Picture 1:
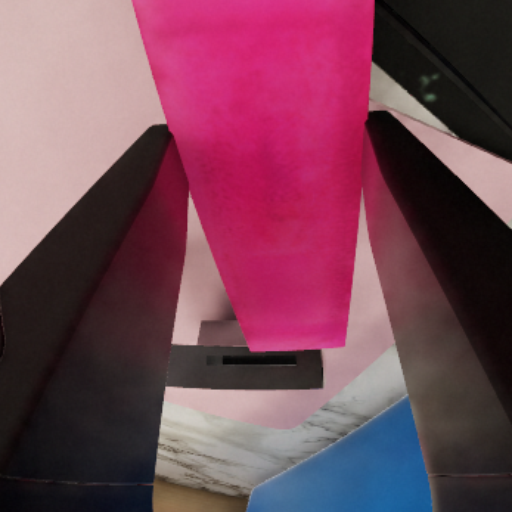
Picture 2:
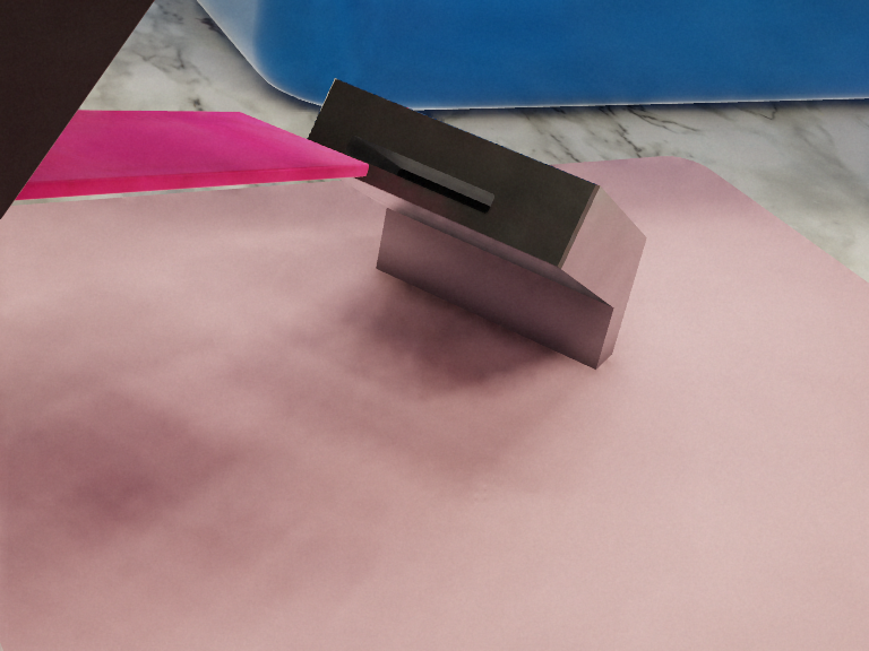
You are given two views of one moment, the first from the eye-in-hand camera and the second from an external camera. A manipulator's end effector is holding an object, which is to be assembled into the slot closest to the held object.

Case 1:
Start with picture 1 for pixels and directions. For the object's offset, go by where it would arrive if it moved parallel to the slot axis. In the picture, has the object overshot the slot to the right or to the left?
It has overshot to the right.
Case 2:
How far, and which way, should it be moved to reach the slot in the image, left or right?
16.2 mm left
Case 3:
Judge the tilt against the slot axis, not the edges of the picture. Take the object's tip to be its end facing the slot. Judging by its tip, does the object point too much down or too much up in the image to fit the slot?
down
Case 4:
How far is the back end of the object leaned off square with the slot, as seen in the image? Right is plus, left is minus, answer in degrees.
2°
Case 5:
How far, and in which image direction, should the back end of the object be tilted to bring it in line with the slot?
2° to the left
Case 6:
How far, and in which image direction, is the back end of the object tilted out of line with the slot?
2° to the right
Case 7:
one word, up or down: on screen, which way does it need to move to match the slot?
down
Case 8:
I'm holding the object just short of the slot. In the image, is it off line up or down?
up
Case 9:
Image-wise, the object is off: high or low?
High
